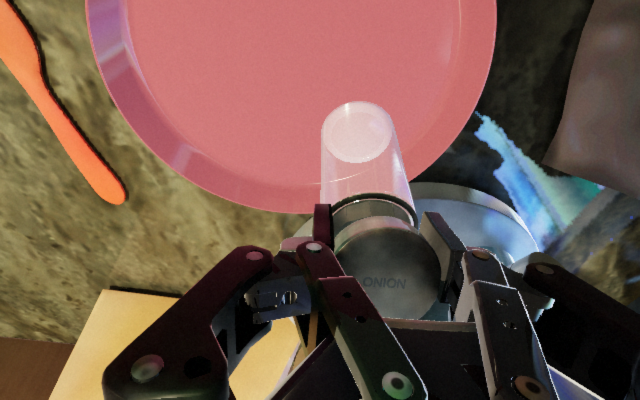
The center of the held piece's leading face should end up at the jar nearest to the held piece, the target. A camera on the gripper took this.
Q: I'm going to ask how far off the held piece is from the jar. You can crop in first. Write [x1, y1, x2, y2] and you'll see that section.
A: [270, 180, 430, 340]
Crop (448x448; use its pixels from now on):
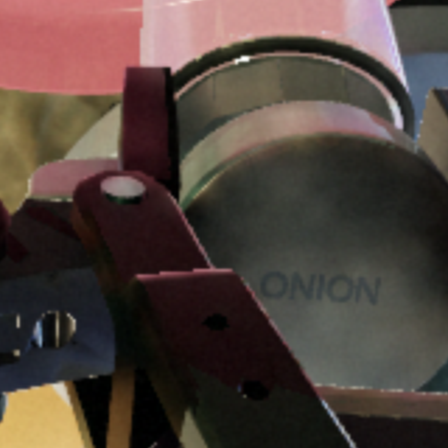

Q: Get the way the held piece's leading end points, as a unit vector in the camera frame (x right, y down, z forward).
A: [-0.03, -0.27, 0.96]

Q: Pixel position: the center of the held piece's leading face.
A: (302,243)

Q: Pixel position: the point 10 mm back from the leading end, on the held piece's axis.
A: (315,276)

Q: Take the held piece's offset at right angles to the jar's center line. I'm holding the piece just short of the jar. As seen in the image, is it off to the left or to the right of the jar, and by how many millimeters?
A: To the right, 1.9 mm

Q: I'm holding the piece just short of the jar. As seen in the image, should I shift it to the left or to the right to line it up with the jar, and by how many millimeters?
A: To the left, 1.9 mm

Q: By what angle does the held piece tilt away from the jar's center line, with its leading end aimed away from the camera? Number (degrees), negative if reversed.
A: 26.3

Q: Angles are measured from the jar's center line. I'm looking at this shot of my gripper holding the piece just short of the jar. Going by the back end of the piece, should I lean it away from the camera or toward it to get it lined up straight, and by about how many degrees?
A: Away from the camera, 26.3°

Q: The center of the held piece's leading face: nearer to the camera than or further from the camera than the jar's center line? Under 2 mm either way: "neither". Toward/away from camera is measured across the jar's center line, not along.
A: neither

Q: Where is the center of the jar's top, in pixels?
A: (282,189)

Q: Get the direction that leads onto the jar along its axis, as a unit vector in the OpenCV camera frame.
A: [0.00, -0.68, 0.73]

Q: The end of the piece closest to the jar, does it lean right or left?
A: It leans left.

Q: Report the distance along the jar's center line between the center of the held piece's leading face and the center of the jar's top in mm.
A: 10.7 mm

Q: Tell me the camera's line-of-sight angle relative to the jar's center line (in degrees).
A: 50.2 deg

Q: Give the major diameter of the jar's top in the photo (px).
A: 248 px

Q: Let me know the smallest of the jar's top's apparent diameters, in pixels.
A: 159 px

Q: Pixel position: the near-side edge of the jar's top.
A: (270,102)

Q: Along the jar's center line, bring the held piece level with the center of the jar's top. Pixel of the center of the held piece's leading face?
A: (294,186)

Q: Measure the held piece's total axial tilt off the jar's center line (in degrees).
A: 27.0 deg
